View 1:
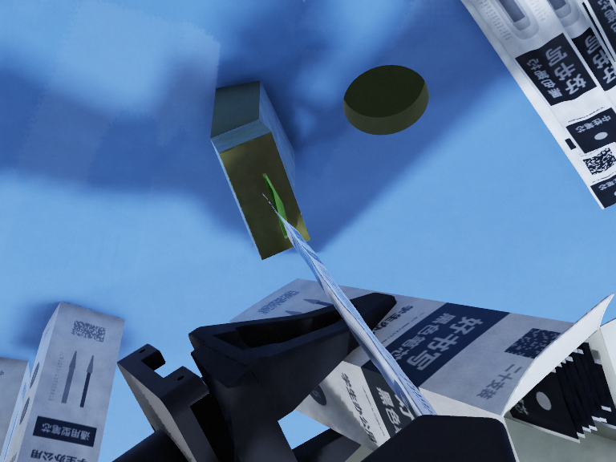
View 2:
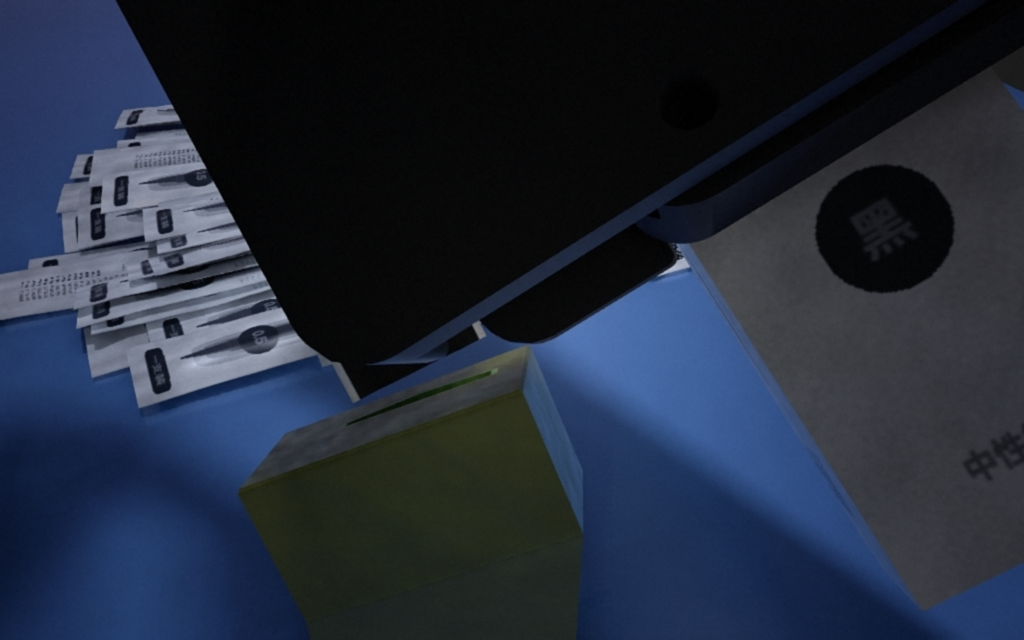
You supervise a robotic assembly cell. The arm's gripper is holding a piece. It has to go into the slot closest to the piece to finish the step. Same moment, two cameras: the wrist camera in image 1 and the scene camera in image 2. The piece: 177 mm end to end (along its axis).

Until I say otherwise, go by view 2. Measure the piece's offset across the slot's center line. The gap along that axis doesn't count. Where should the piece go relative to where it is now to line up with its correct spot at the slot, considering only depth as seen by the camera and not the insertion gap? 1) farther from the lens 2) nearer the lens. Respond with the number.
1
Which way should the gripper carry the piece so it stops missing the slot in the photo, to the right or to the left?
It should carry it to the left.
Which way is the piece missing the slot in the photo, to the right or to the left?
It's missing it to the right.
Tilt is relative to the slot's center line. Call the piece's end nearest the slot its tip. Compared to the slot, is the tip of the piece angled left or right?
Right.
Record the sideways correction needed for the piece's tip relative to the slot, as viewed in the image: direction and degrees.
Left, 3°
